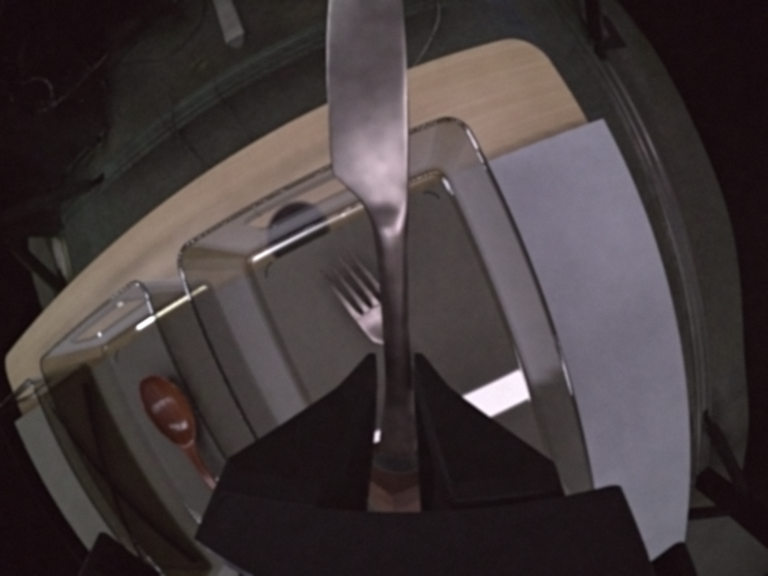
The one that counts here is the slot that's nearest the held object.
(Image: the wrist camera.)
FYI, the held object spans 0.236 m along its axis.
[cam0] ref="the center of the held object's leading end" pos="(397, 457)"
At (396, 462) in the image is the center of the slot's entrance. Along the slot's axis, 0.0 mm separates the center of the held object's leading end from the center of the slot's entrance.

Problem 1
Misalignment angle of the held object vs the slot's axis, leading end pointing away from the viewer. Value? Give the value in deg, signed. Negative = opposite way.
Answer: -4.9
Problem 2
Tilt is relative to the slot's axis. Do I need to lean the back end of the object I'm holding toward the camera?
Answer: Yes.
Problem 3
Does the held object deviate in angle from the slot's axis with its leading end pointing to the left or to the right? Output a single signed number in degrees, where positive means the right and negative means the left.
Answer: -1.4
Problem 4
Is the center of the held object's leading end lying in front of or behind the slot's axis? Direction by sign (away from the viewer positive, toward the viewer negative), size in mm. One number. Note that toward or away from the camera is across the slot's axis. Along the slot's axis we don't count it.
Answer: 2.9
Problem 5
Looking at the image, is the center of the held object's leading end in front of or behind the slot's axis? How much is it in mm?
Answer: Behind, 2.9 mm
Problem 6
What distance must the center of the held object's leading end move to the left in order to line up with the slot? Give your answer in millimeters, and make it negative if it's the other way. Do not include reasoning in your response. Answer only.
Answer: 0.5
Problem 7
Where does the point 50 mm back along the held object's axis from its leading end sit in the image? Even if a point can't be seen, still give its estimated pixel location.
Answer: (394, 393)
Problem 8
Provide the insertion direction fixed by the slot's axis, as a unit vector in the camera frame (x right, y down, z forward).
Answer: [0.07, 0.81, 0.59]
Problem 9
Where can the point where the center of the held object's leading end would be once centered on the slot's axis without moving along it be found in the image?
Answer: (396, 462)
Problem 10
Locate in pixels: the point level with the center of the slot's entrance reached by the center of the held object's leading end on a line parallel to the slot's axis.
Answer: (397, 457)
